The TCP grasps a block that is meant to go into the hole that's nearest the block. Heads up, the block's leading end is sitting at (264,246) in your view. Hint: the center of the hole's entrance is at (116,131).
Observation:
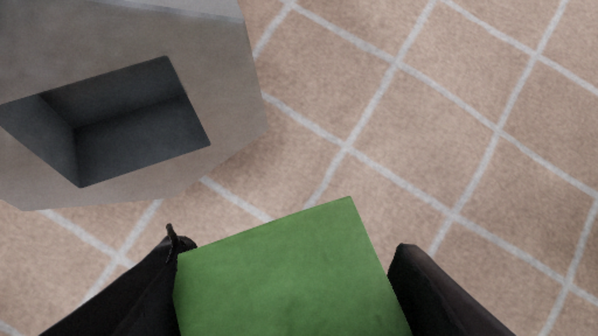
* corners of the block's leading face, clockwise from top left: (159,254), (349,190), (333,240), (201,288)
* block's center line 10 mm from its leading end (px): (279,292)
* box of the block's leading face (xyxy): [159, 190, 349, 288]
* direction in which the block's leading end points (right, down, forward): [-0.34, -0.85, 0.40]
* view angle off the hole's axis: 52 degrees
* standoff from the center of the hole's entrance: 3.6 cm
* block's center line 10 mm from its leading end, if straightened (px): (279,291)
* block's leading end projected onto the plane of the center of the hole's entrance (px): (221,113)
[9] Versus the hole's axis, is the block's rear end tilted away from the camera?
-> yes
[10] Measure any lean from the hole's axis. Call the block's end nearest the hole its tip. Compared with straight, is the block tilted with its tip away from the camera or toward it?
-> It's tilted with its tip toward the camera.
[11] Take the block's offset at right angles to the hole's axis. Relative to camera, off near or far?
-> Far
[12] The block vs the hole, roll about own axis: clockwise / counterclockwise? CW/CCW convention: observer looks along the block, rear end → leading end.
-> clockwise
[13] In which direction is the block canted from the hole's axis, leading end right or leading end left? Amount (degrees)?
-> 1 degree left
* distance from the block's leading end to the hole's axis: 2.5 cm
